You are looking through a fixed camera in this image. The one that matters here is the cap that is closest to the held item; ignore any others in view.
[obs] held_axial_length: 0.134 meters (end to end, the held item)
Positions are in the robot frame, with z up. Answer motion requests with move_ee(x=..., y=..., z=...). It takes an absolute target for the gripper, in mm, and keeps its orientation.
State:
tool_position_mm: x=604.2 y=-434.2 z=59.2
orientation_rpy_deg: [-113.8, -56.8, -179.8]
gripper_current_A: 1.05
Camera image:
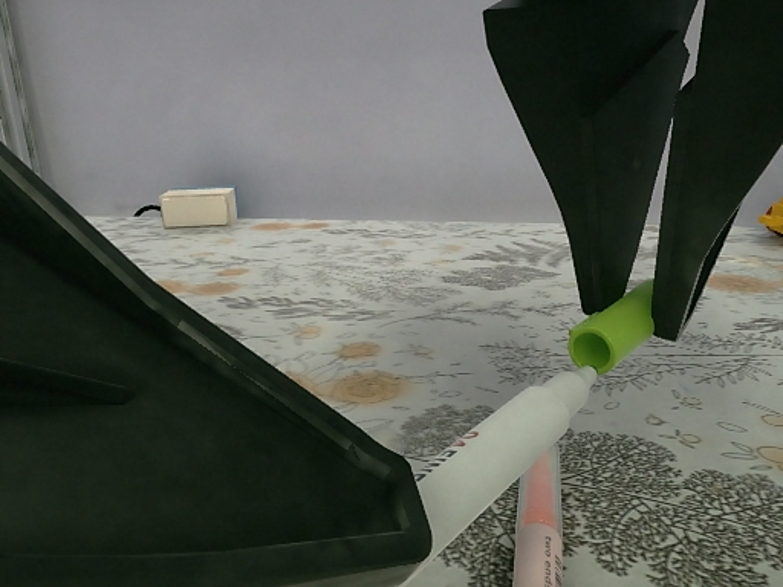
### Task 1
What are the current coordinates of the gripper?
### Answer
x=604.2 y=-434.2 z=59.2
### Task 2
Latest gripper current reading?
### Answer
1.05 A
